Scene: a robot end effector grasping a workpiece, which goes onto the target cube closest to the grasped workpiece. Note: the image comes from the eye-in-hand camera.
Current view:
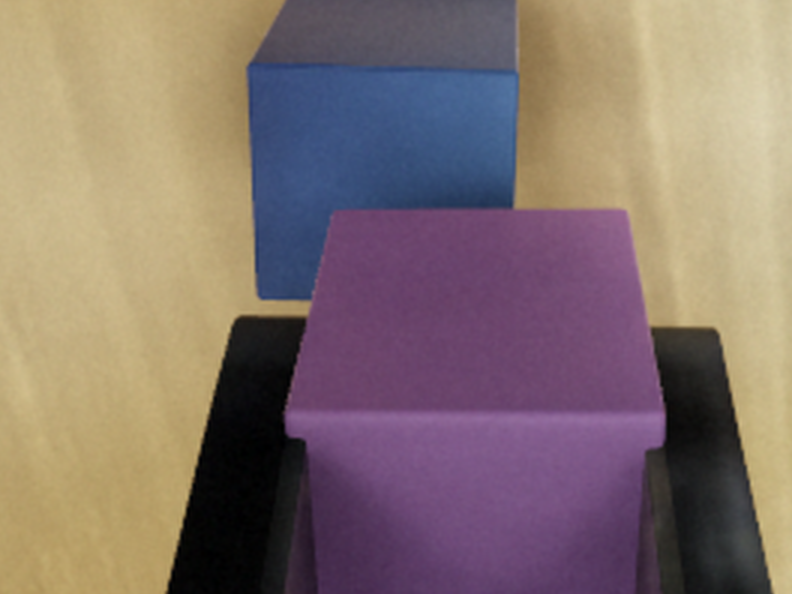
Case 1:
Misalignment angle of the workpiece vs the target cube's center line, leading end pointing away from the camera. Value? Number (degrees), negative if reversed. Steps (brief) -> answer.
If it were straight, the workpiece would be seen about 34° from end-on
It's seen about 38° from end-on
Its back end leans 38 - 34 = 4° away from the camera, so its leading end points toward the camera
Final answer: -4
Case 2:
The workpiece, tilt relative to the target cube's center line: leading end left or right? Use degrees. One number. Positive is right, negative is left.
-1
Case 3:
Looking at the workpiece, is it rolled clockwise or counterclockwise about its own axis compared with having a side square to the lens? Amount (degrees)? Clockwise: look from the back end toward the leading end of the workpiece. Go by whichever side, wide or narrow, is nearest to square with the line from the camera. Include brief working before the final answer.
Across its leading end, its midline runs from (340, 326) to (623, 326)
Square to the camera, that would run from (340, 323) to (623, 330)
So it's rolled about 2° counterclockwise
Final answer: counterclockwise, 2°
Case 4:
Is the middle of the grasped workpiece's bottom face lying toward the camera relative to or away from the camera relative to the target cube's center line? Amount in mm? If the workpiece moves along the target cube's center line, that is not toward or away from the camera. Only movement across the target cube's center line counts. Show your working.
Leading end at (481, 326), target cube at (382, 191)
Gap along the axis ≈ 9.9 mm
Pushed straight on, it lands at (484, 268)
Its miss has a component of 64.7 px away from the camera
Scale that way ≈ 9.13 px/mm
Offset = 64.7 / 9.13 = 7.1 mm
Final answer: away, 7.1 mm
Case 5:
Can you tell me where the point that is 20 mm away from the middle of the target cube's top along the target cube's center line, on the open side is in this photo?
(357, 308)
